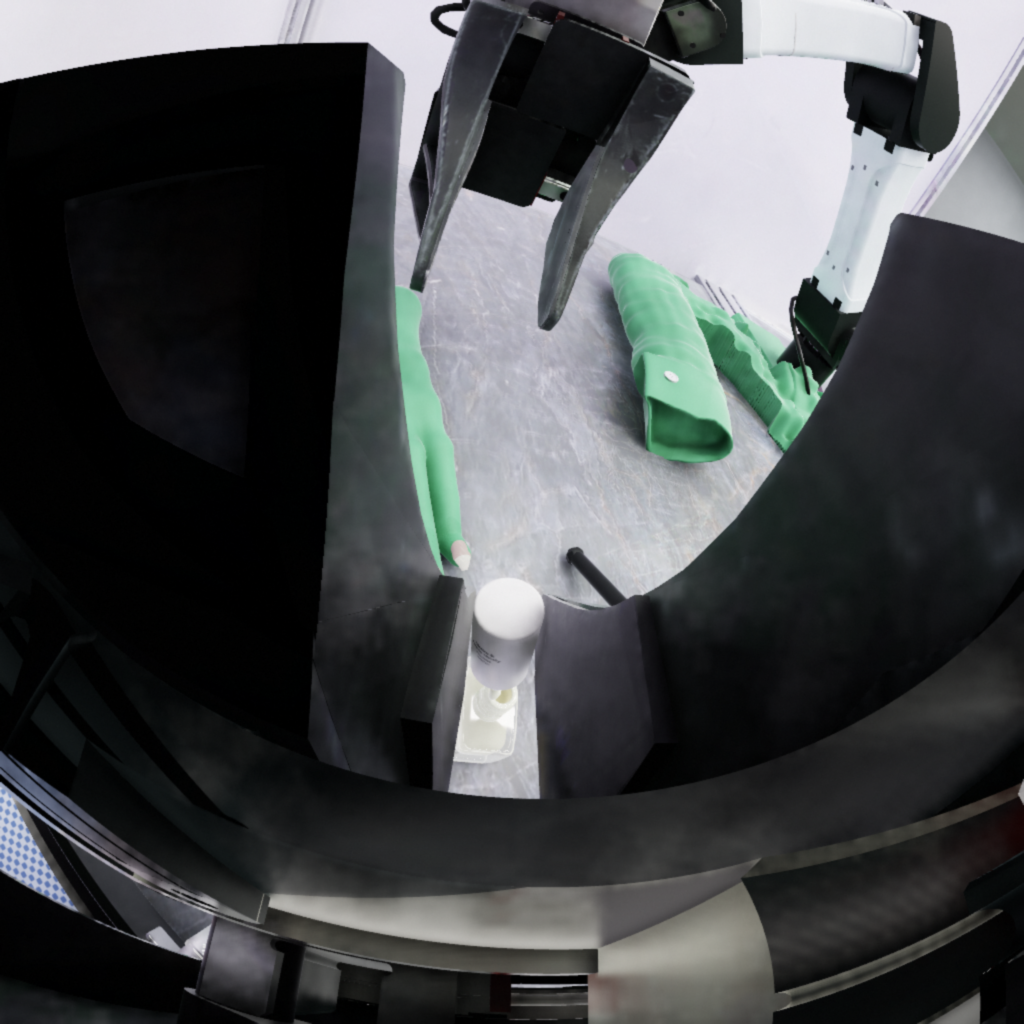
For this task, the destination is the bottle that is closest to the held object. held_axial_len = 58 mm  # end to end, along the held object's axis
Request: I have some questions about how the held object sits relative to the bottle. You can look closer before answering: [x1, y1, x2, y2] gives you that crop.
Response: [450, 630, 580, 760]
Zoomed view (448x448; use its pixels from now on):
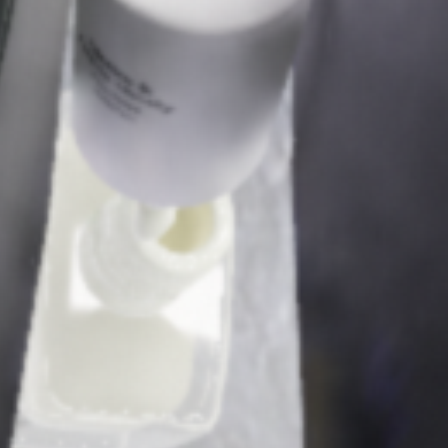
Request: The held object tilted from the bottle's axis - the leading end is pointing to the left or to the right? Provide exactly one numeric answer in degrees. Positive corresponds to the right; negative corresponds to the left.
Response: +16
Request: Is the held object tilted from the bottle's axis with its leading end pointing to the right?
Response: yes
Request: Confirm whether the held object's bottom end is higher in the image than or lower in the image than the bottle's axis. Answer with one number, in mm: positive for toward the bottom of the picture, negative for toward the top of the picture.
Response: +2.2
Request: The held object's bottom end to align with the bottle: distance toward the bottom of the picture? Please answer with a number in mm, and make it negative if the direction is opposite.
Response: -2.2
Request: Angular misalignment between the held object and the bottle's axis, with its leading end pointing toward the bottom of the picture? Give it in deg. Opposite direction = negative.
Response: +2
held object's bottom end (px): (152, 230)
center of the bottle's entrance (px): (182, 217)
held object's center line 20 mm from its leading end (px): (165, 149)
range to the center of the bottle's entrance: 16.3 cm
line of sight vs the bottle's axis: 27 degrees
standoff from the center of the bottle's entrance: 1.7 mm
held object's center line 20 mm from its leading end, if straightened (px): (234, 161)
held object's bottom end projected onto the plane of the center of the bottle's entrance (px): (146, 235)
